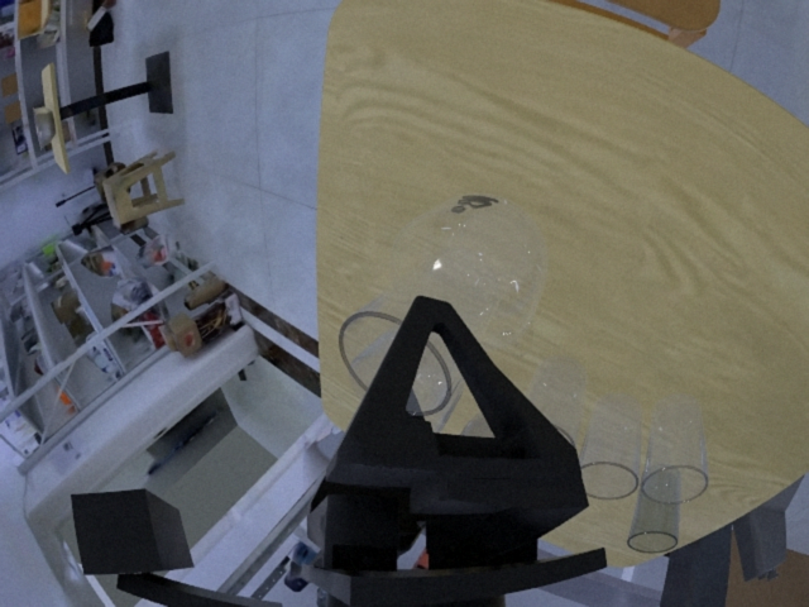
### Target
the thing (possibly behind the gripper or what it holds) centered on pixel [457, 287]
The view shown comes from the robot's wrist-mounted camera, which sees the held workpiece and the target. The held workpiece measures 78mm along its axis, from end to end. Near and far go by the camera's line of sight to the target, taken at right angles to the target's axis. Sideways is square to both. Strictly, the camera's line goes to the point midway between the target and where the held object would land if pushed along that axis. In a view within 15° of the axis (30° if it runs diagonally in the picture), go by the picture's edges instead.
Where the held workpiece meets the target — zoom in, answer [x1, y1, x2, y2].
[330, 130, 630, 430]
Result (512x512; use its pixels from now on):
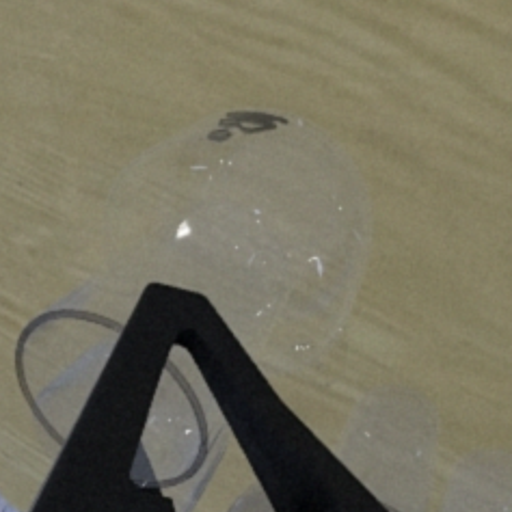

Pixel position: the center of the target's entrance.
(218, 269)

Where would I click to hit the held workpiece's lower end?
(226, 261)

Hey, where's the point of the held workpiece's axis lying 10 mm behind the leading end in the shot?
(214, 275)

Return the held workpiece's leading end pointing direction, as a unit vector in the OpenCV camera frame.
[0.50, -0.50, 0.71]

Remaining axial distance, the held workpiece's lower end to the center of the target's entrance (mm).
3 mm

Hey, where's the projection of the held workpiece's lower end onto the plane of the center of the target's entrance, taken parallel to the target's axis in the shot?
(229, 258)

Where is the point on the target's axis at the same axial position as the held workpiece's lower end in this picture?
(215, 272)

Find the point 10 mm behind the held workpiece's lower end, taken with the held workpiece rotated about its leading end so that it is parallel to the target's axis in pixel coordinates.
(214, 275)

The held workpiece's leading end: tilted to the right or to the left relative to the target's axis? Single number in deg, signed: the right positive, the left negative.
-0.2

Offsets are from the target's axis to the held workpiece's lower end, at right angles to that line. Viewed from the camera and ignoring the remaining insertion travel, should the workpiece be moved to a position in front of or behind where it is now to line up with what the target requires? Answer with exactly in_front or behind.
behind
